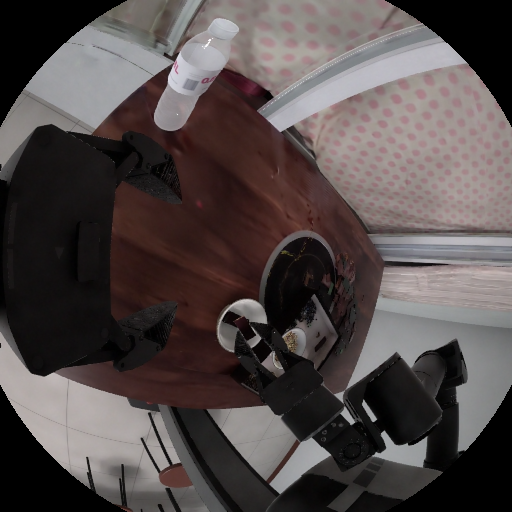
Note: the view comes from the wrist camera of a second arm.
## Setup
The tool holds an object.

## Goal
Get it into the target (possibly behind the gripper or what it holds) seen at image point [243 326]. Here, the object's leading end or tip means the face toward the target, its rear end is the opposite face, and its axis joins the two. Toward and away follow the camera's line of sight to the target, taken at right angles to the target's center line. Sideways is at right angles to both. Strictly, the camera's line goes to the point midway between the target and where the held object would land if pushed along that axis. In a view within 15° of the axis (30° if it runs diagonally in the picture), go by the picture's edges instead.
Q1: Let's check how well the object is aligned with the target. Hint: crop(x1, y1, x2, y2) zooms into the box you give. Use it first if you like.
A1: crop(180, 280, 280, 380)
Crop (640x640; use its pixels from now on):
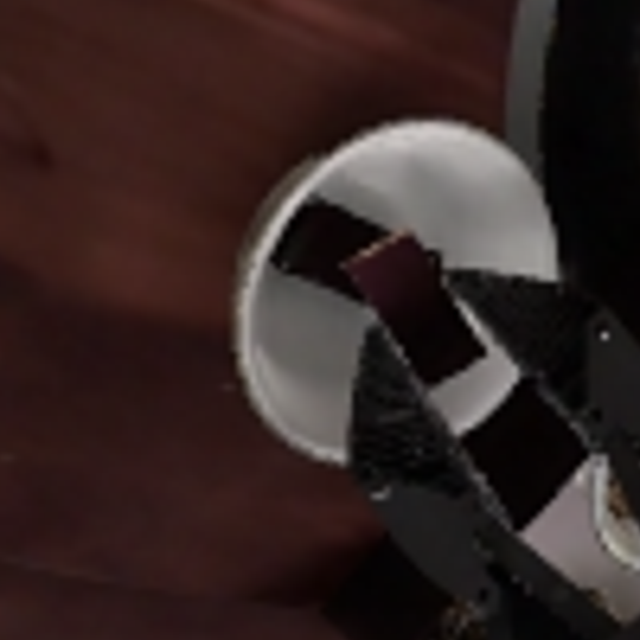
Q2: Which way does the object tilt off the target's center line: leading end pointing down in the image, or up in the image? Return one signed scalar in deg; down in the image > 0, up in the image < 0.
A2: -12
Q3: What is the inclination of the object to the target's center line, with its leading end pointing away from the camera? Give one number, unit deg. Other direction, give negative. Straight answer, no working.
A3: 9
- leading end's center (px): [417, 309]
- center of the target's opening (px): [407, 300]
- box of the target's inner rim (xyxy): [251, 134, 543, 452]
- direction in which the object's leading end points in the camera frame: [-0.36, -0.11, 0.93]
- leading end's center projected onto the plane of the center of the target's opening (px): [403, 300]
